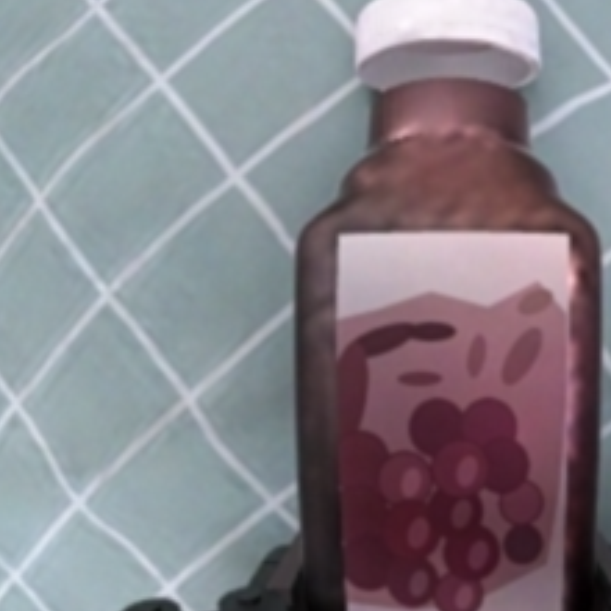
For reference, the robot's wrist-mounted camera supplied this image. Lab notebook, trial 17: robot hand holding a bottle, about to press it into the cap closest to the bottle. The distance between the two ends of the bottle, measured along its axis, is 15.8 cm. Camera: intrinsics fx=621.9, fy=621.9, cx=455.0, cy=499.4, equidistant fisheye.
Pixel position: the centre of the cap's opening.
(447, 71)
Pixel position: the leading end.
(448, 112)
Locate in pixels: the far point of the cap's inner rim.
(448, 95)
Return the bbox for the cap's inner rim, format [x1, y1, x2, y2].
[365, 41, 531, 94]
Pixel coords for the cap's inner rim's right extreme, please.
(531, 72)
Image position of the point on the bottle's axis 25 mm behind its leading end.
(449, 213)
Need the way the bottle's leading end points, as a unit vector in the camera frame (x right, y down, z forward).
[-0.01, -0.98, -0.18]
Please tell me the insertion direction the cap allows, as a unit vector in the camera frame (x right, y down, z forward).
[-0.01, -0.94, -0.33]
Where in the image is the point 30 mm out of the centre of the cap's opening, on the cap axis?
(449, 196)
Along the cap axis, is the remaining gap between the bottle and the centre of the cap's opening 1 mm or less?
No
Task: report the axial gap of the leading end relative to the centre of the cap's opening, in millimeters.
9.6 mm
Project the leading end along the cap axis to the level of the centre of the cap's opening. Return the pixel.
(448, 74)
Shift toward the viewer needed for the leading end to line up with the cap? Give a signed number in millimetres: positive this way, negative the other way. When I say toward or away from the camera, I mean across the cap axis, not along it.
1.9
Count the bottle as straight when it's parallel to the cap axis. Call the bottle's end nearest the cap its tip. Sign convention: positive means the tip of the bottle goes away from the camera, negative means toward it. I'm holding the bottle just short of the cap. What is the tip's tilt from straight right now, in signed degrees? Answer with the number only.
9.0
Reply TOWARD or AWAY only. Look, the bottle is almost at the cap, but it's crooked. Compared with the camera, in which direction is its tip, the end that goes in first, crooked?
AWAY
